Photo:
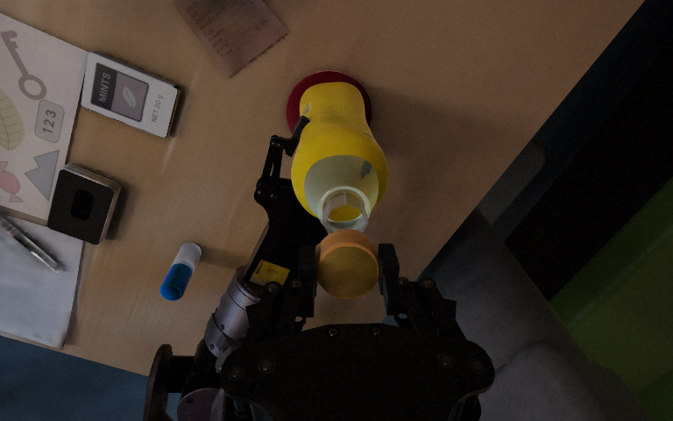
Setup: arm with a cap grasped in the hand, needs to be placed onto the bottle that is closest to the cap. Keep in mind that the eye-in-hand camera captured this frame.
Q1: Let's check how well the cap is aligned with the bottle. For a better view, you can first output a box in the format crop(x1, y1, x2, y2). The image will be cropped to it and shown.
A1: crop(240, 140, 390, 290)
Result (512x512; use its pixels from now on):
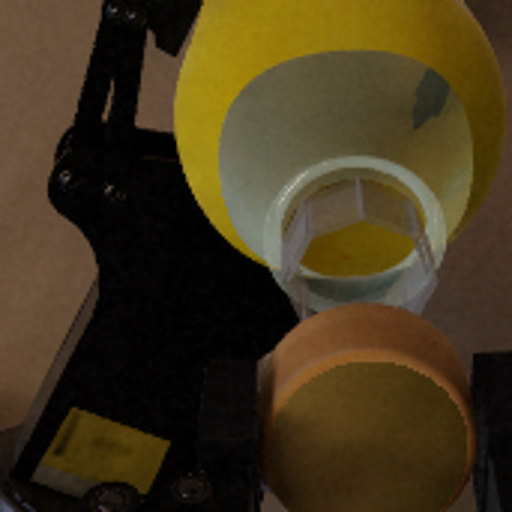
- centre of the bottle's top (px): (360, 281)
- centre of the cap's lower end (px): (363, 398)
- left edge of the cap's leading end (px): (259, 410)
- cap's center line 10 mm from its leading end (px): (367, 429)
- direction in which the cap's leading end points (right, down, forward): [-0.02, -0.34, 0.94]
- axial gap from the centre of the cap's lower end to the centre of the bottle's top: 26 mm
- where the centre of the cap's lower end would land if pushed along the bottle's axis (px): (352, 303)
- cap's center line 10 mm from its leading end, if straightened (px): (368, 440)
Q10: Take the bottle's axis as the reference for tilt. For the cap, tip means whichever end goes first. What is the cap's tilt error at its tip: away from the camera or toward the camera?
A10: The tip is off by 11° away from the camera.
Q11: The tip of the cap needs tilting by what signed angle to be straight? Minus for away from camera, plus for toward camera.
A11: +11°
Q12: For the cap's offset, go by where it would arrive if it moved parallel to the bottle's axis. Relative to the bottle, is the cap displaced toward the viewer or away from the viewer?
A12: Away from the viewer
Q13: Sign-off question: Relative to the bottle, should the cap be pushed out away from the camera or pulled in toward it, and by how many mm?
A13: In toward the camera, 4 mm
